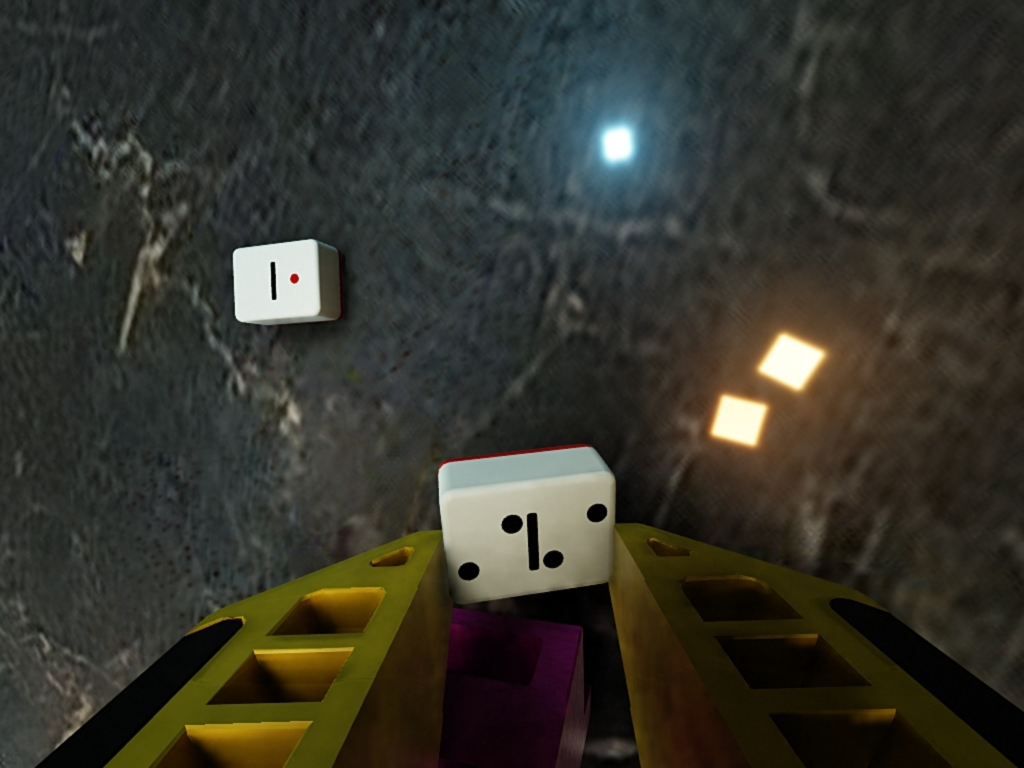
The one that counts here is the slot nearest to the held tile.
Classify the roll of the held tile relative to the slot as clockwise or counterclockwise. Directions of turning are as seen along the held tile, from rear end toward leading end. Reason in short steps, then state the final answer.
Across its leading end, its midline runs from [450, 583] to [603, 561]
Matched to the slot, that would run from [455, 562] to [607, 582]
So it's rolled about 24° counterclockwise
Answer: counterclockwise

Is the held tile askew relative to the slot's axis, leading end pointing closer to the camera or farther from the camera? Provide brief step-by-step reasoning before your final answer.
If it were straight, the held tile would be seen about 57° from end-on
It's seen about 52° from end-on
Its rear end leans 57 - 52 = 5° closer to the camera, so its leading end points farther from the camera
Answer: farther

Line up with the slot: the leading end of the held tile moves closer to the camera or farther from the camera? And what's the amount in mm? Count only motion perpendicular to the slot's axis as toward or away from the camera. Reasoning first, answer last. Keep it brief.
Leading end at [528, 572], slot at [472, 649]
Gap along the axis ≈ 27.5 mm
Pushed straight in, it lands at [533, 697]
Its miss has a component of 52.8 px closer to the camera
Scale that way ≈ 3.69 px/mm
Offset = 52.8 / 3.69 = 14.3 mm
Answer: farther, 14.3 mm

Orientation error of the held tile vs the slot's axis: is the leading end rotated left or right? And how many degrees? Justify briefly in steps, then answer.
Leading end at [528, 572]
20 mm back along its center line: [523, 474]
If it were straight, that would be at [524, 469]
The difference has a component of 1.5 px left
At about 5.77 px/mm, that's 1.5 / 5.77 = 0.3 mm
Its rear end leans asin(0.3 / 20) = 1° that way, so its leading end points right
Answer: right, 1°

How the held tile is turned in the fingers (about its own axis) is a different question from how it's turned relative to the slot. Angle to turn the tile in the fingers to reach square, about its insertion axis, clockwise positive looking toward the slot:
+9°

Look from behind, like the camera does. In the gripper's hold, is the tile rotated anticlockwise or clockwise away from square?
It's rotated anticlockwise by 9 degrees.

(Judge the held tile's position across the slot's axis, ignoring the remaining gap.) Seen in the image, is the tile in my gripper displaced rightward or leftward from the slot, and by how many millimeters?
Rightward, 12.1 mm

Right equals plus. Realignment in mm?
-12.1 mm

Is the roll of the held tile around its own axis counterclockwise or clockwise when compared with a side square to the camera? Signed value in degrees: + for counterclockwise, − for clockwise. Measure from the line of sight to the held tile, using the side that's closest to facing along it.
9
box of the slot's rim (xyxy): [396, 619, 544, 686]
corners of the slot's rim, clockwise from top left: [424, 619], [544, 637], [530, 686], [396, 661]
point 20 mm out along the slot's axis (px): [466, 568]
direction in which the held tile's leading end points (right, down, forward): [0.05, 0.95, 0.30]
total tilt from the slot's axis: 5°
